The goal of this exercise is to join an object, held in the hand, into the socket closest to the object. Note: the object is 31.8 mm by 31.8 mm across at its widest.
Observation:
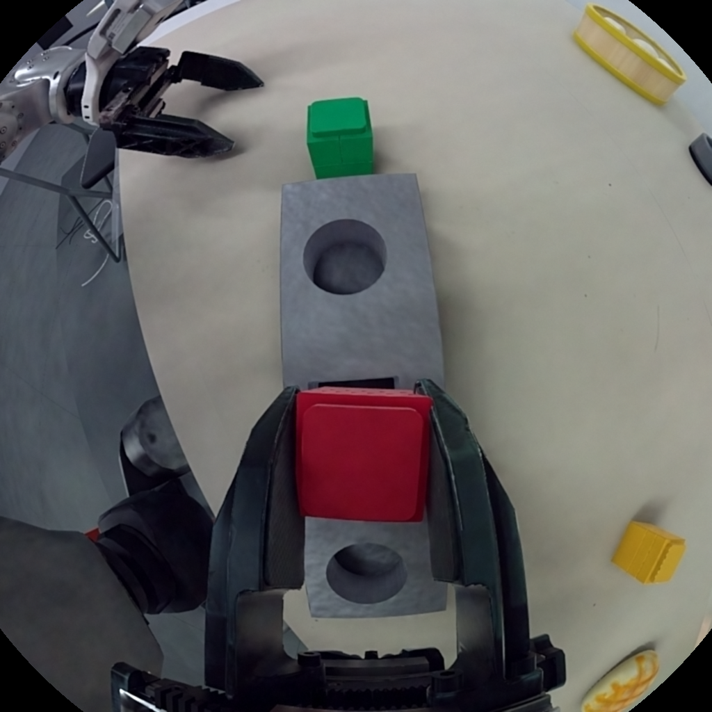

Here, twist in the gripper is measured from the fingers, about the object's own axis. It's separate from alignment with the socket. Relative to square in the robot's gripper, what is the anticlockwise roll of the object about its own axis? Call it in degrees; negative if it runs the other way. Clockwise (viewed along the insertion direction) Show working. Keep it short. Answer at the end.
Across its leading end, its midline runs from [321, 430] to [410, 434]
Square in the fingers, that would run from [321, 434] to [410, 430]
So it's rolled about 5° clockwise
Answer: -5
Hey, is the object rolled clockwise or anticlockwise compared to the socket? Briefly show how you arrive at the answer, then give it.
Across its leading end, its midline runs from [321, 430] to [410, 434]
Matched to the socket, that would run from [321, 435] to [410, 429]
So it's rolled about 6° clockwise
Answer: Clockwise
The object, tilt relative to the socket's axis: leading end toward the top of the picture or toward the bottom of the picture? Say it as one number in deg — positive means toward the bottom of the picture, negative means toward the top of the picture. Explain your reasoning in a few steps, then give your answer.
Leading end at [365, 432]
30 mm back along its center line: [362, 453]
If it were straight, that would be at [364, 450]
The difference has a component of 3.4 px toward the bottom of the picture
At about 3.7 px/mm, that's 3.4 / 3.7 = 0.9 mm
Its back end leans asin(0.9 / 30) = 2° that way, so its leading end points toward the top of the picture
Answer: -2
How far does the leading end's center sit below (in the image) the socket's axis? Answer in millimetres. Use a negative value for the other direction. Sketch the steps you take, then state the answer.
Leading end at [365, 432], socket at [355, 424]
Gap along the axis ≈ 2.5 mm
Pushed straight in, it lands at [365, 431]
Its miss has a component of 7.2 px toward the bottom of the picture
Scale that way ≈ 2.7 px/mm
Offset = 7.2 / 2.7 = 2.7 mm
Answer: +2.7
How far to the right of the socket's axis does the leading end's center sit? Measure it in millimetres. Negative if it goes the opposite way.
+3.7
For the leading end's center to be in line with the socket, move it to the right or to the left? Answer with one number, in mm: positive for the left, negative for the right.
+3.7
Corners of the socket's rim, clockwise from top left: [307, 381], [398, 375], [404, 465], [314, 470]
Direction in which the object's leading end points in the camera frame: [0.06, 0.07, 1.00]
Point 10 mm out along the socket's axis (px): [354, 428]
